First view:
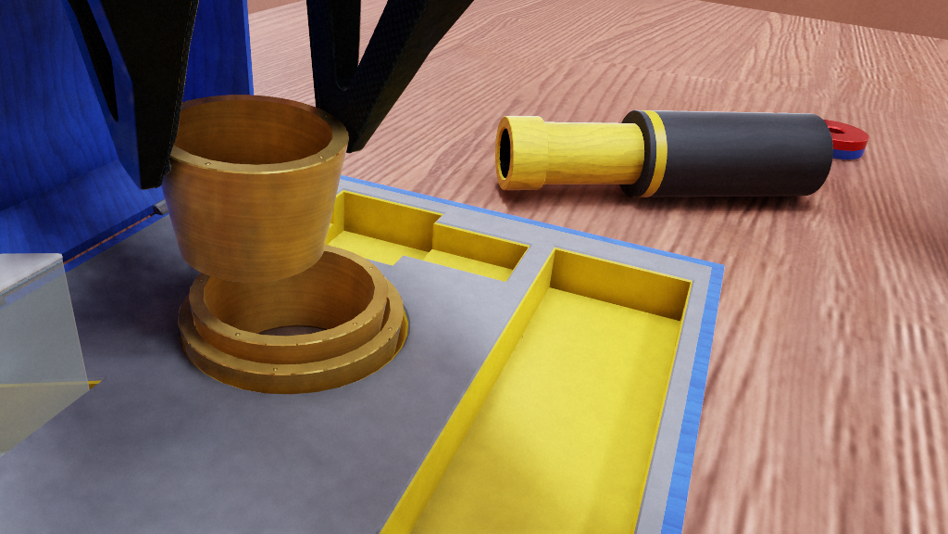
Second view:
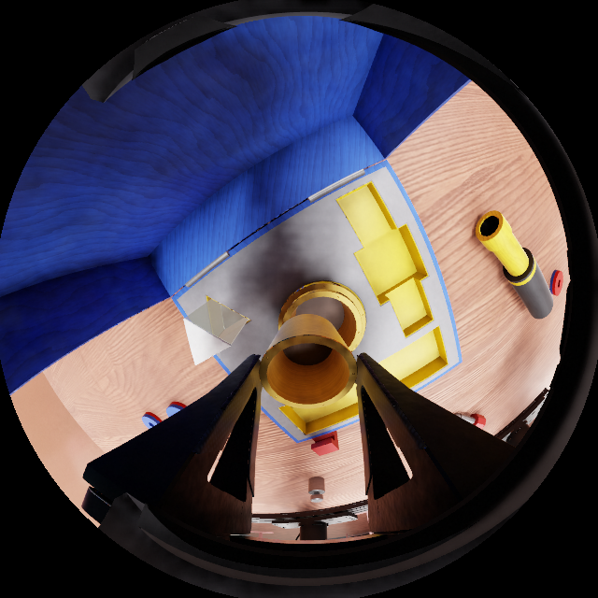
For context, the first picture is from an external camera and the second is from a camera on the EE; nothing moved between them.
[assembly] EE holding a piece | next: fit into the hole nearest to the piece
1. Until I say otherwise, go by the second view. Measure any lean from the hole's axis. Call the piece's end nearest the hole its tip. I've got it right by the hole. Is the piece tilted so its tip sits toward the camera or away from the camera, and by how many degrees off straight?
Tip toward the camera, 4°
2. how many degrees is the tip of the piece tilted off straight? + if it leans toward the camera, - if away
+4°
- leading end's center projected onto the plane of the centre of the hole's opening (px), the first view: [257, 297]
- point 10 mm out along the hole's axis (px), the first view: [289, 254]
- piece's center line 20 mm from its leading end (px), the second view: [308, 363]
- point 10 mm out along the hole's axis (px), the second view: [323, 337]
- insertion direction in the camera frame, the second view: [0.04, -0.29, 0.96]
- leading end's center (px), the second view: [307, 341]
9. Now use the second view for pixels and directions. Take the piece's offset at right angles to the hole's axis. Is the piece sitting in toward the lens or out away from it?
in
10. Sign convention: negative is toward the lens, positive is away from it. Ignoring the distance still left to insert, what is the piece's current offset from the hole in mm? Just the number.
-1
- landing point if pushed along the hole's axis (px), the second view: [307, 330]
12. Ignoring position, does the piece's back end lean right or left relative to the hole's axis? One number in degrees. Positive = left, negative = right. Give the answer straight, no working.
0
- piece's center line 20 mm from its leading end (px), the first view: [252, 170]
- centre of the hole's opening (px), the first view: [290, 287]
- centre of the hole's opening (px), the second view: [322, 330]
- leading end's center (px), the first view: [253, 244]
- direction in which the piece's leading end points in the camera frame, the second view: [0.02, -0.35, 0.94]
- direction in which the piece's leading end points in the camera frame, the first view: [-0.13, 0.84, 0.53]
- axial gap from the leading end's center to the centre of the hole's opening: 15 mm
